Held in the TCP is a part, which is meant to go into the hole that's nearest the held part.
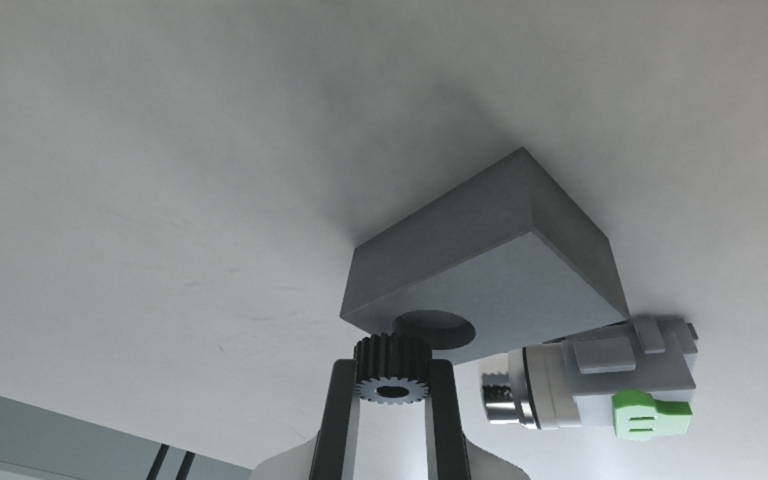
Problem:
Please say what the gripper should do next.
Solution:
Swing the part's rear end 6° left, pivoting on its leading end. Move the part 10.6 mm right and 3.9 mm closer to the camera. Then guide it straight in.
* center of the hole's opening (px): (433, 331)
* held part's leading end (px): (392, 349)
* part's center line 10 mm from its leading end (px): (392, 385)
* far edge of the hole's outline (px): (429, 349)
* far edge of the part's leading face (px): (392, 365)
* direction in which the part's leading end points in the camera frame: [0.03, -0.77, 0.64]
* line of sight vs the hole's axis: 63°

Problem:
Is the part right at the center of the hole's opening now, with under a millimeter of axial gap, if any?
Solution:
no
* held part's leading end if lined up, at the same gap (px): (432, 347)
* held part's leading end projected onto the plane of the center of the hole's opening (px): (394, 333)
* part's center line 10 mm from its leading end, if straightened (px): (388, 384)
